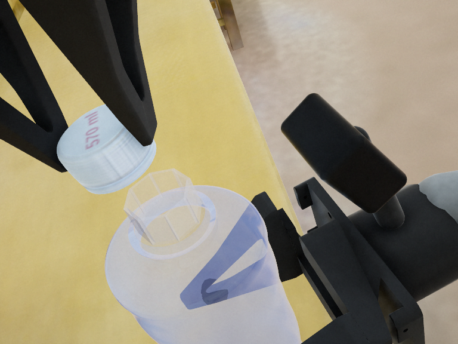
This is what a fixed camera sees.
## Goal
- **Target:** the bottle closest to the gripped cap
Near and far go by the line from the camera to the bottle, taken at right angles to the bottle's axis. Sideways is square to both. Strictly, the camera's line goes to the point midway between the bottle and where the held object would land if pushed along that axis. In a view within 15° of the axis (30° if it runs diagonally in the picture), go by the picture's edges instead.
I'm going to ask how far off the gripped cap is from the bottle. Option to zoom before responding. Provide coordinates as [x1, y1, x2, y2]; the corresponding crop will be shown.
[30, 70, 240, 280]
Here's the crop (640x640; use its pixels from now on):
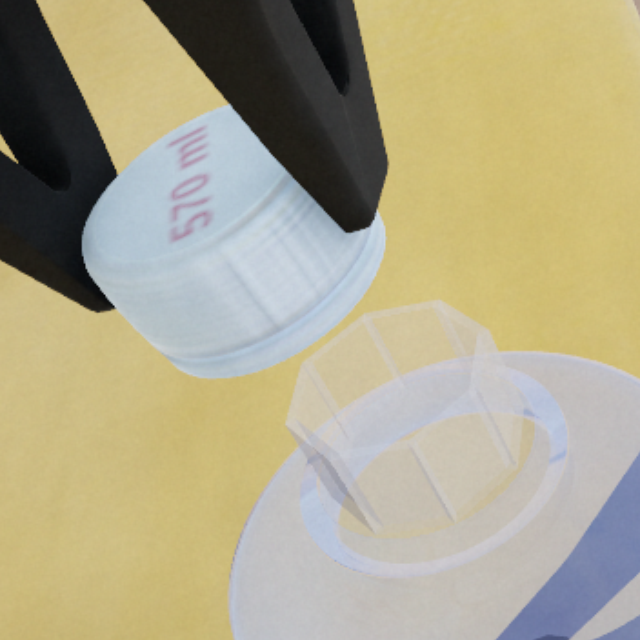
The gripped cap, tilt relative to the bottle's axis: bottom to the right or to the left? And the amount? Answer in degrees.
5° right
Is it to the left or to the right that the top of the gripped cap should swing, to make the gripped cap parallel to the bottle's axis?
Right
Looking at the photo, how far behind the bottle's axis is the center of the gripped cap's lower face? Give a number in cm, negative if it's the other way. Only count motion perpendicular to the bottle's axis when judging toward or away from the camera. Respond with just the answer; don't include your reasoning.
1.4
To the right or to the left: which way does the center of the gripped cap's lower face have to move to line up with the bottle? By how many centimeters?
0.7 cm right
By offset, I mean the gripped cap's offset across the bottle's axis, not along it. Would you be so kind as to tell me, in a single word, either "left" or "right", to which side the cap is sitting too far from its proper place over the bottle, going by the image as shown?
left
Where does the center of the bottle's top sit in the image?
(386, 376)
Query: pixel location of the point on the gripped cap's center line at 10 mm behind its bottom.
(233, 229)
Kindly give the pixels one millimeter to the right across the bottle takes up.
8.1
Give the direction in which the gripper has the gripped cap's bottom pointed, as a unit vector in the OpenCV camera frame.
[0.37, 0.68, 0.64]
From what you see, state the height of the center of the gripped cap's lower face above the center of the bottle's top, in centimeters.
1.0
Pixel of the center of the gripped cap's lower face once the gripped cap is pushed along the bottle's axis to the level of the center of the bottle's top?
(307, 340)
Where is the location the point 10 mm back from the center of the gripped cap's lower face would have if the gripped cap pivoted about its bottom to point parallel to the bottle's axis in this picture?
(241, 227)
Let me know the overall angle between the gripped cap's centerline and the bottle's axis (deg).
6
